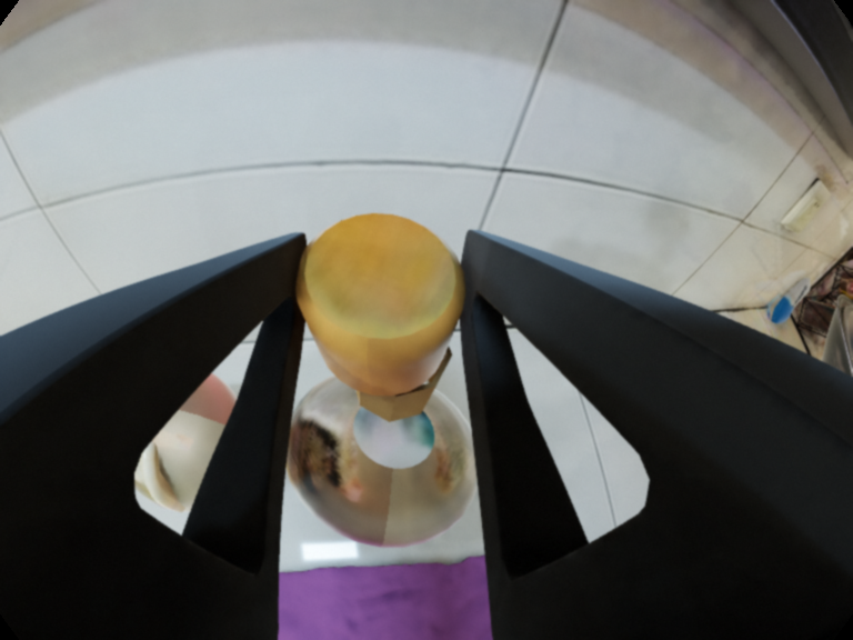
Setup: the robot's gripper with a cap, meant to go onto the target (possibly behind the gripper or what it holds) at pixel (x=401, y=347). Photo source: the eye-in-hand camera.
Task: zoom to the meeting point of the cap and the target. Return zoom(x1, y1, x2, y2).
zoom(250, 210, 490, 450)
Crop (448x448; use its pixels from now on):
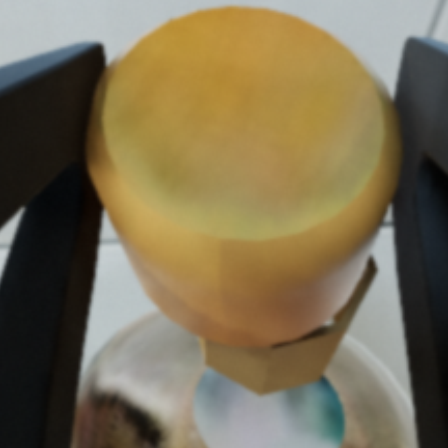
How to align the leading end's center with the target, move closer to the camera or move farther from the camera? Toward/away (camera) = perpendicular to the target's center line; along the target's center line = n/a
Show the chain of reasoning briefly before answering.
Leading end at (246, 228), target at (283, 257)
Gap along the axis ≈ 7.6 mm
Pushed straight on, it lands at (243, 253)
Its miss has a component of 4.1 px closer to the camera
Scale that way ≈ 5.99 px/mm
Offset = 4.1 / 5.99 = 0.7 mm
Answer: farther
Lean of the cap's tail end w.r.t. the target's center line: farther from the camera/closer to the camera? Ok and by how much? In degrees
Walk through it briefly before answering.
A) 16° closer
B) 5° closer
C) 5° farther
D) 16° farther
Leading end at (246, 228)
20 mm back along its center line: (254, 154)
If it were straight, that would be at (258, 141)
The difference has a component of 13.1 px closer to the camera
At about 7.18 px/mm, that's 13.1 / 7.18 = 1.8 mm
Its tail end leans asin(1.8 / 20) = 5° that way, so its leading end points farther from the camera
Answer: B
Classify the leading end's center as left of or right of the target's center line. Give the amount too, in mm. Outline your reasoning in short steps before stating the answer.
Leading end at (246, 228), target at (283, 257)
Gap along the axis ≈ 7.6 mm
Pushed straight on, it lands at (243, 253)
Its miss has a component of 40.1 px left
Scale that way ≈ 6.76 px/mm
Offset = 40.1 / 6.76 = 5.9 mm
Answer: 5.9 mm left
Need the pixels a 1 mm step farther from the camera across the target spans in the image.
6.0
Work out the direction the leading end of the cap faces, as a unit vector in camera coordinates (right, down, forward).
[-0.15, 0.44, 0.88]
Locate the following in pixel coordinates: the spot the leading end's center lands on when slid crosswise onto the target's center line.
(289, 232)
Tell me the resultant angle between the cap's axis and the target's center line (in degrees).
5
